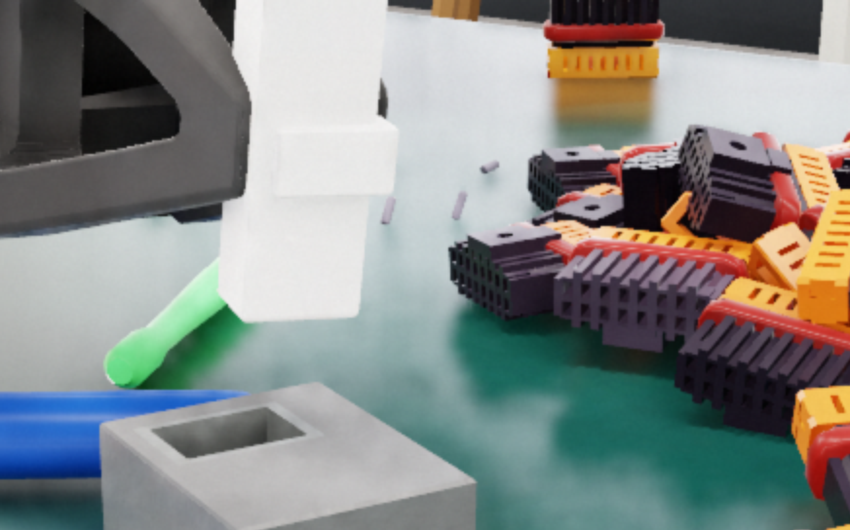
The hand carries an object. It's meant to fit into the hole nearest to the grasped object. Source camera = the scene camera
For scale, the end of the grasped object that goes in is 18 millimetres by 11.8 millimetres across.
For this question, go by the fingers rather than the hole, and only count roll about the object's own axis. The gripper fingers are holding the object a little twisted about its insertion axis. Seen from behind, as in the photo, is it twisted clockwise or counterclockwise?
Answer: Clockwise
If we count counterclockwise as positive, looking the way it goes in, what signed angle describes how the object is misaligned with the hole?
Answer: -9°
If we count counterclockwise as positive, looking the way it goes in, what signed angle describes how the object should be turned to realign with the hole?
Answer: 9°
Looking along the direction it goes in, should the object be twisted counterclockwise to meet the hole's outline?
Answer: Yes.
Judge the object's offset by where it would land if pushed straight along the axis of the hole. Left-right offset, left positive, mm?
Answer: -8.9 mm
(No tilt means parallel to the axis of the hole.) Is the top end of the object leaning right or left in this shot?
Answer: Right.
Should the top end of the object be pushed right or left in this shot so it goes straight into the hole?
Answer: Left.
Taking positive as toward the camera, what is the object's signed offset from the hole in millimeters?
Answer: -3.0 mm
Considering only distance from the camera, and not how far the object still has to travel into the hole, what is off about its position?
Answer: It is too far from the camera
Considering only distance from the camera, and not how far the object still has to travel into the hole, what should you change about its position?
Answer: Move it closer to the camera
